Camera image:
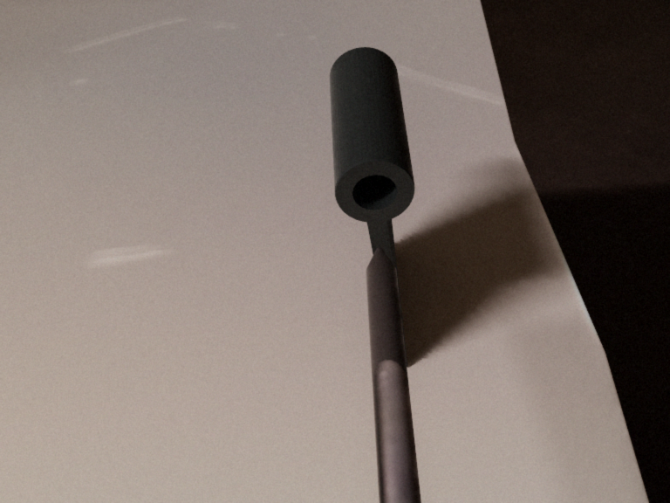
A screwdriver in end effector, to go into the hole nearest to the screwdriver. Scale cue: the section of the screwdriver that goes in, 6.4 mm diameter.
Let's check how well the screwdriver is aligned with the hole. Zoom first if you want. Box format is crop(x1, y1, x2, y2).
crop(260, 120, 530, 390)
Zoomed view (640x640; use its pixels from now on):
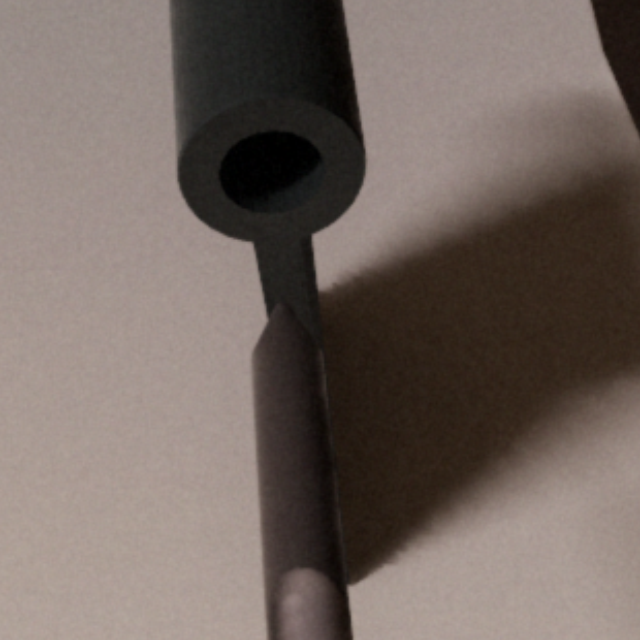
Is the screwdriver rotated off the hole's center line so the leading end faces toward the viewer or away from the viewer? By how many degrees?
Away, 8°
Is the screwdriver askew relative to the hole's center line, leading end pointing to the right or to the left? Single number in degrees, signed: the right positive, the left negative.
0
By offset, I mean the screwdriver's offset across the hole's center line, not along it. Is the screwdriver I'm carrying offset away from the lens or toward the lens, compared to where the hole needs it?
It's offset away from the lens.
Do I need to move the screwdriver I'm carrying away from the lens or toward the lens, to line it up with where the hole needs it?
I need to move it toward the lens.
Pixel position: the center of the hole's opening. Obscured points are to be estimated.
(272, 172)
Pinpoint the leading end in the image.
(282, 309)
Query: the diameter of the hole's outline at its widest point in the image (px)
106 px
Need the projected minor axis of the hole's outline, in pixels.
82 px
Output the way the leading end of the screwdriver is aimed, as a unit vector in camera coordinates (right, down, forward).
[-0.01, -0.57, 0.82]
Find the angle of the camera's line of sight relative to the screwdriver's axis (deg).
35°
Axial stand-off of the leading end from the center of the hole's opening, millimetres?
15 mm
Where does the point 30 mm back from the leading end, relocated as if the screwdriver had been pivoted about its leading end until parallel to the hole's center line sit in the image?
(306, 558)
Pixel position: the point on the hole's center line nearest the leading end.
(282, 276)
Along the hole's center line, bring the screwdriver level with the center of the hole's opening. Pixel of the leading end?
(272, 206)
